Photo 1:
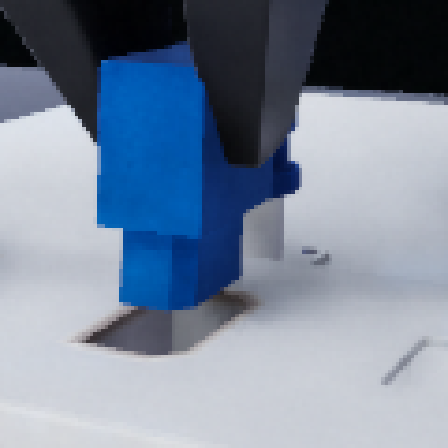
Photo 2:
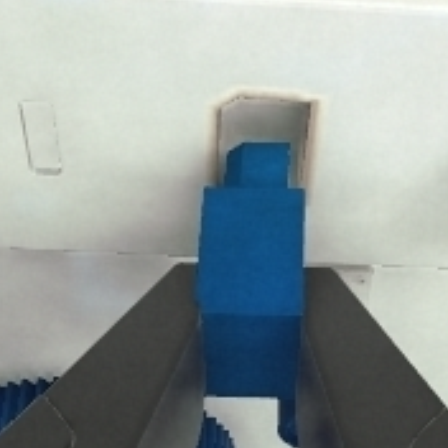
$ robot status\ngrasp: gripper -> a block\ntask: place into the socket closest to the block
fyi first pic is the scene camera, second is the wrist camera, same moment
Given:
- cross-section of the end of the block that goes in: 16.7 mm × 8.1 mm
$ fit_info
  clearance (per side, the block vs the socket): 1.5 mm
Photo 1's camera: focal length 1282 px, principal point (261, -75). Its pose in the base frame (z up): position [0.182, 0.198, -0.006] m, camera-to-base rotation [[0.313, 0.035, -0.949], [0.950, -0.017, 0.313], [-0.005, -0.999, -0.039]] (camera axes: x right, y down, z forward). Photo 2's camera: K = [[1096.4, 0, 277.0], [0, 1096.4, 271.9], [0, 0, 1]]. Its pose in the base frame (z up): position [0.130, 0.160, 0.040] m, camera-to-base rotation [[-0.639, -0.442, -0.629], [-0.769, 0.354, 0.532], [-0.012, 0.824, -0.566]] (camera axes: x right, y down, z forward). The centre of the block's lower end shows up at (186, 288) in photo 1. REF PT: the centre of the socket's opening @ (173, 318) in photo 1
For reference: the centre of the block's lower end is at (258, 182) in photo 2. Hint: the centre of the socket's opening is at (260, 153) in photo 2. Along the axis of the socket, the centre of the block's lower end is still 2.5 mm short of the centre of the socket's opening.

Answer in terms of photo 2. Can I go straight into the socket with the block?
Not yet. Swing the block's back end 2° closer to the camera, pivoting on its leading end. Twist it 3° clockwise, as seen from its back end. Shift the block 2.9 mm closer to the camera. Then push it straight in.
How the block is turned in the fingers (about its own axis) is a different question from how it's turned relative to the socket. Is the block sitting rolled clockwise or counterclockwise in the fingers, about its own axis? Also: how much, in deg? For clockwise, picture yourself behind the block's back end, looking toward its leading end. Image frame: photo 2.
counterclockwise, 1°
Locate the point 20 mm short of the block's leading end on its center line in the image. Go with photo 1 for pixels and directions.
(190, 107)
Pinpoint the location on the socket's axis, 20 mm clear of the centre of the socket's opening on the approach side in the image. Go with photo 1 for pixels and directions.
(171, 135)
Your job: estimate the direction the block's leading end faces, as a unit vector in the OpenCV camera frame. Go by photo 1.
[-0.03, 1.00, 0.01]
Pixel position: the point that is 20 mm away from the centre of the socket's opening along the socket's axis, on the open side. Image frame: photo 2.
(257, 281)
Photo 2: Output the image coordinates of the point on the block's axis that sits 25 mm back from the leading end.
(251, 352)
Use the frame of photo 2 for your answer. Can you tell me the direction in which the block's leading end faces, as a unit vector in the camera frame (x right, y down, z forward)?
[0.03, -0.85, 0.53]
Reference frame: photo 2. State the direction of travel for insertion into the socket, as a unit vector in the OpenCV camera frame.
[0.01, -0.82, 0.57]
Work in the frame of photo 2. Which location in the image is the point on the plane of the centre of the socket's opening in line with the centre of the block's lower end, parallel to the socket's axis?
(259, 167)
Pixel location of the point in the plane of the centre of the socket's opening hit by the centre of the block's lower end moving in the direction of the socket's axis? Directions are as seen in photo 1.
(186, 310)
